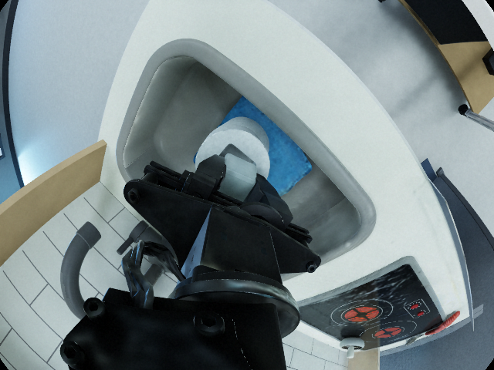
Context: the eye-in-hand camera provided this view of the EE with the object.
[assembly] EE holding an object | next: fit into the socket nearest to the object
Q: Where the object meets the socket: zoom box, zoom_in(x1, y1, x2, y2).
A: zoom_in(200, 120, 300, 220)
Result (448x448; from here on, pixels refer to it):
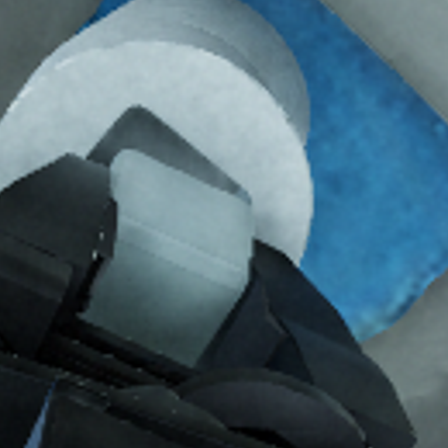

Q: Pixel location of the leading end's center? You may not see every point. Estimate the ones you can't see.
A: [159, 230]

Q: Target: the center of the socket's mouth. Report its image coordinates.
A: [145, 210]

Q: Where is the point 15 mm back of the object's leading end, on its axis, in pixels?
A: [150, 279]

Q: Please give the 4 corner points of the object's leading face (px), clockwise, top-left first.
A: [122, 140], [258, 203], [193, 312], [67, 256]

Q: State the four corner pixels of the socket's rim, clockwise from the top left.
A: [135, 98], [259, 201], [155, 315], [32, 221]

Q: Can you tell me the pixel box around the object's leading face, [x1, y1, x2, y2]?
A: [67, 140, 258, 312]

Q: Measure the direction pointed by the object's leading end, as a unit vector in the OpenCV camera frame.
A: [0.05, -0.55, 0.83]

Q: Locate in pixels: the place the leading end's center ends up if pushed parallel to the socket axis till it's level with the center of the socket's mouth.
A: [159, 225]

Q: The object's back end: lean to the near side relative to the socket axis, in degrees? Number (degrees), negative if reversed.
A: -11

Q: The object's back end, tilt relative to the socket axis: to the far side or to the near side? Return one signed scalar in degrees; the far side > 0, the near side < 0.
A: +11

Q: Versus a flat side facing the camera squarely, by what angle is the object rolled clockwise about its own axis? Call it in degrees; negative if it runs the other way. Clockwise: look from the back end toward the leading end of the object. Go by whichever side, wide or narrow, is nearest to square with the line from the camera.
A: +15

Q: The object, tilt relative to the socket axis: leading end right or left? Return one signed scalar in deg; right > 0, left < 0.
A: +6

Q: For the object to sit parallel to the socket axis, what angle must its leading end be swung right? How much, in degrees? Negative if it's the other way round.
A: -6

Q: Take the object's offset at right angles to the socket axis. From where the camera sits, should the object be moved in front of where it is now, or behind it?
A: in front

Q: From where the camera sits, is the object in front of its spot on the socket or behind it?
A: behind

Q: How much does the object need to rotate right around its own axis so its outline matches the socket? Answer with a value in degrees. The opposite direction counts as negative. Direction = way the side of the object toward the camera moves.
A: +15

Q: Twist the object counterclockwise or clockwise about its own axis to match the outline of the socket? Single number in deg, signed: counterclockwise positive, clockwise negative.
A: -15
